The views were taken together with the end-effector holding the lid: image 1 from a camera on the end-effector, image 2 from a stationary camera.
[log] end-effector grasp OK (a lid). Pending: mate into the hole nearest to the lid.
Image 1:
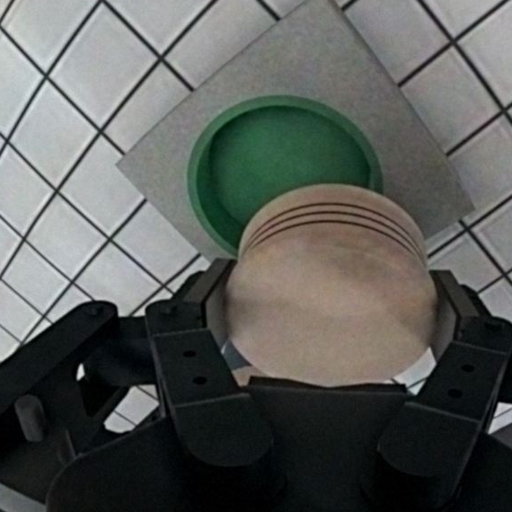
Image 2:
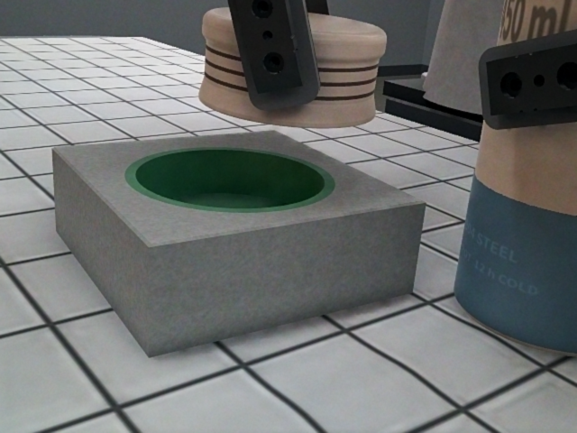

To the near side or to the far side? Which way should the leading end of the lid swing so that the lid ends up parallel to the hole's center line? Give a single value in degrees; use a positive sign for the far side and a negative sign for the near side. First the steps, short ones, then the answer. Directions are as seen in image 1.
Leading end at (332, 266)
30 mm back along its center line: (329, 329)
If it were straight, that would be at (331, 327)
The difference has a component of 2.5 px to the far side
At about 2.43 px/mm, that's 2.5 / 2.43 = 1.0 mm
Its rear end leans asin(1.0 / 30) = 2° that way, so its leading end points to the near side
=> 2

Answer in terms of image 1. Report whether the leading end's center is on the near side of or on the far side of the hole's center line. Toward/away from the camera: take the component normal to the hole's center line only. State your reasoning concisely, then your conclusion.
Image 1: leading end at (332, 266), hole at (283, 191)
Image 2: leading end at (287, 104), hole at (231, 175)
Let g be the gap along the axis, d the offset away from image 1's camera, and s the offset to the right in image 1
s ≈ 20.7 mm
In image 1 it looks 20.8 mm out along the axis: 0.48 g + 0.87 d - 0.11 s = 20.8
In image 2 it looks 26.8 mm out along the axis: 0.95 g - 0.09 d + 0.29 s = 26.8
Solving: g = 23.2 mm, d = 13.7 mm
=> Far side

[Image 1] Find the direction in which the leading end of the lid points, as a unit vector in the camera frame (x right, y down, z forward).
[0.01, -0.49, 0.87]

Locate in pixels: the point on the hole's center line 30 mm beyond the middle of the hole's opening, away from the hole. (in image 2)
(235, 91)

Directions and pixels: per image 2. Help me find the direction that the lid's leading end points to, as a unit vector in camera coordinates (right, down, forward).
[-0.10, 0.92, 0.37]

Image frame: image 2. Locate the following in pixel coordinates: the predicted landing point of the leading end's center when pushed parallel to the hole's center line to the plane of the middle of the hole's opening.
(282, 165)

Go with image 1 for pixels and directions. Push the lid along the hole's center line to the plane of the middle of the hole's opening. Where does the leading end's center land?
(333, 230)

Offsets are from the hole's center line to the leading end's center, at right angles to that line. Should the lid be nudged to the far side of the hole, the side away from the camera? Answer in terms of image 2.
No

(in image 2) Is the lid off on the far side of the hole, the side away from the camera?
Yes
